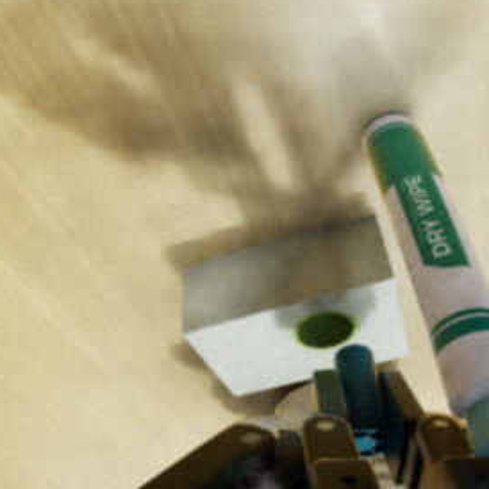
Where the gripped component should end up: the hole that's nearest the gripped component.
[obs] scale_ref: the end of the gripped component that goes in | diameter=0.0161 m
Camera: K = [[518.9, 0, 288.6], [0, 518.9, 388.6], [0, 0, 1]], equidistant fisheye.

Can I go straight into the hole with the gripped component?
No. Swing the gripped component's rear end 5 degrees right and 7 degrees to the far side, pivoting on its leading end. Shift the gripped component 8 mm left and 2 mm to the near side. Then slide it straight in.
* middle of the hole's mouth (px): (325, 331)
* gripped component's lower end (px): (353, 356)
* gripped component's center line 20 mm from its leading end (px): (357, 404)
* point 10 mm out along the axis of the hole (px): (329, 354)
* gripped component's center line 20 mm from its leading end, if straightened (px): (363, 407)
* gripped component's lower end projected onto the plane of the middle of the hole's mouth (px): (349, 330)
